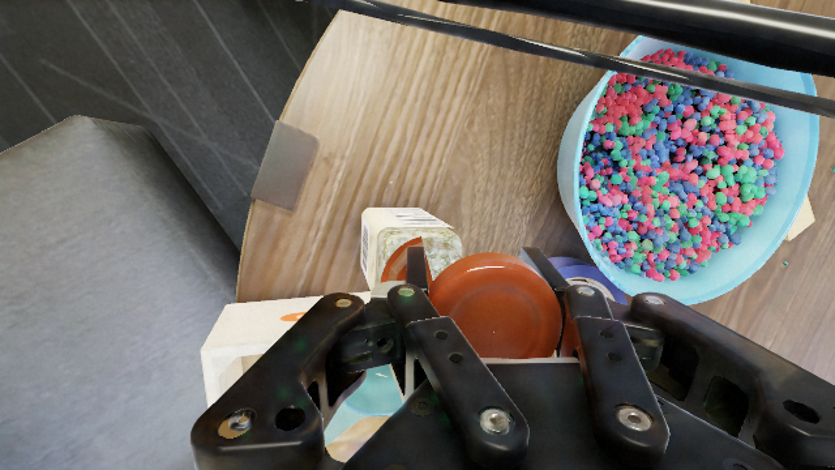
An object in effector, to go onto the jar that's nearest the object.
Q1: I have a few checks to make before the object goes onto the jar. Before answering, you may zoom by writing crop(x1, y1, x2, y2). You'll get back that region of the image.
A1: crop(300, 150, 580, 430)
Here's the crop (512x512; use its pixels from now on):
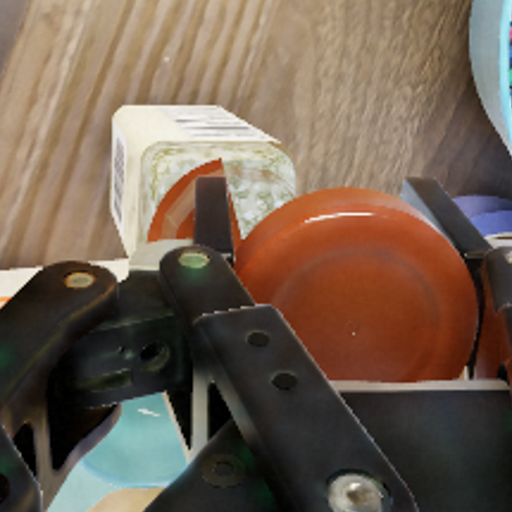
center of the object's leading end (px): (339, 300)
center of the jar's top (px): (246, 255)
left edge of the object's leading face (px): (220, 301)
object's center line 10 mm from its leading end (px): (350, 324)
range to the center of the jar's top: 17.6 cm
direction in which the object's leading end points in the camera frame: [-0.04, -0.24, 0.97]
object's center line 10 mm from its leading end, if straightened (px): (362, 322)
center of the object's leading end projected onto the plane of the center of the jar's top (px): (277, 240)
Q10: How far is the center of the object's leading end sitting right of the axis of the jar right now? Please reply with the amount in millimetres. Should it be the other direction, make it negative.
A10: 7.5
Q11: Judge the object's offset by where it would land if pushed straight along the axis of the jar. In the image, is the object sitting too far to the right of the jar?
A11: Yes
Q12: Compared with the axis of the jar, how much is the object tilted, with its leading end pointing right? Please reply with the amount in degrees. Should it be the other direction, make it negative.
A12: 12
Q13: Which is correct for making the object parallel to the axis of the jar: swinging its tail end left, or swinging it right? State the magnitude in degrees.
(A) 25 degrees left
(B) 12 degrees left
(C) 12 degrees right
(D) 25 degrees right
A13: C
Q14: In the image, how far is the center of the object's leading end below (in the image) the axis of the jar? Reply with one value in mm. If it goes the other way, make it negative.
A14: -3.1
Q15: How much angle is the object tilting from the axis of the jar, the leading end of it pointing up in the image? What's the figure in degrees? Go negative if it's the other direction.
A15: 1
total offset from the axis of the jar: 8.2 mm
